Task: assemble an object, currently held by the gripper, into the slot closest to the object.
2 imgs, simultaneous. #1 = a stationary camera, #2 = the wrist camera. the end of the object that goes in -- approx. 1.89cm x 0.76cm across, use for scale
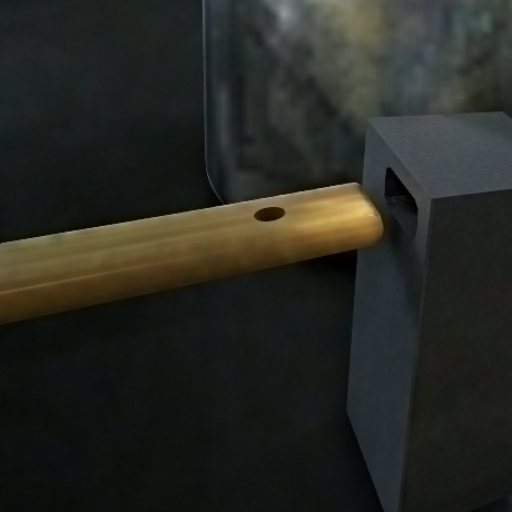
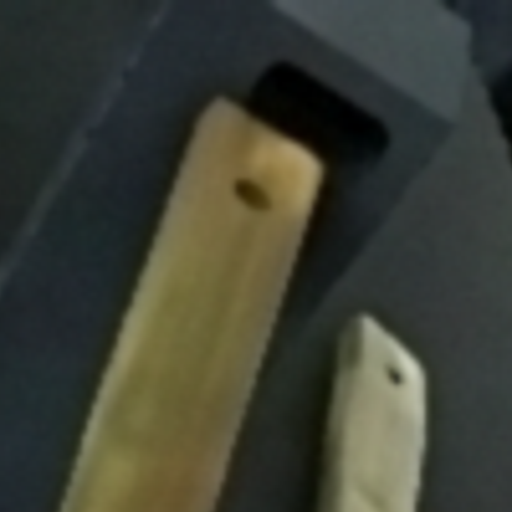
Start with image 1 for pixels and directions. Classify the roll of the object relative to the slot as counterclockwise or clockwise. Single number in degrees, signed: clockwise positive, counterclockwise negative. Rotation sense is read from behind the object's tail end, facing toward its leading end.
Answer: -1

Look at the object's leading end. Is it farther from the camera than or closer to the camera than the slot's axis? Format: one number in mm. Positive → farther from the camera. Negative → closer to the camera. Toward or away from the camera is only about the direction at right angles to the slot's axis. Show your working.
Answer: Image 1: leading end at (372, 210), slot at (400, 202)
Image 2: leading end at (260, 146), slot at (314, 127)
Let g be the gap along the axis, d the offset away from image 1's camera, and s the offset downward in image 1
s ≈ 1.0 mm
In image 1 it looks 5.8 mm out along the axis: 0.95 g + 0.32 d = 5.8
In image 2 it looks -6.5 mm across the axis (right is positive): -0.99 d + 0.11 s = -6.5
Solving: g = 3.9 mm, d = 6.7 mm
=> 6.7

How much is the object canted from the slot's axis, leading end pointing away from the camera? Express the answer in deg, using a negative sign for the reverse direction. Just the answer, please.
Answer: -2

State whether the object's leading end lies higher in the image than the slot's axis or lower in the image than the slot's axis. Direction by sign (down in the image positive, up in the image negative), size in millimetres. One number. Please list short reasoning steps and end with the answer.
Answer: Leading end at (372, 210), slot at (400, 202)
Gap along the axis ≈ 3.9 mm
Pushed straight in, it lands at (390, 208)
Its miss has a component of 4.5 px down in the image
Scale that way ≈ 4.72 px/mm
Offset = 4.5 / 4.72 = 1.0 mm
=> 1.0

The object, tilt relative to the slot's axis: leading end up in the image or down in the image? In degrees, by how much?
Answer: 3° up

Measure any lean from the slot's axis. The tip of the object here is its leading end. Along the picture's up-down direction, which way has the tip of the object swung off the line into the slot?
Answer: Upward
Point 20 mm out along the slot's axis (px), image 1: (298, 215)
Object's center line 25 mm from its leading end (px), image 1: (243, 234)
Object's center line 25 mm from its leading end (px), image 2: (229, 237)
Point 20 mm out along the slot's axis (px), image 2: (298, 189)
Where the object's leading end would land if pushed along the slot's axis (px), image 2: (263, 134)

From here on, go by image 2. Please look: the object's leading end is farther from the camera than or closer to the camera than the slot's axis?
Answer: Farther

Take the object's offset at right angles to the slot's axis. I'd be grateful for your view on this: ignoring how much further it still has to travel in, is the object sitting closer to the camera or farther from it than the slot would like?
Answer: farther
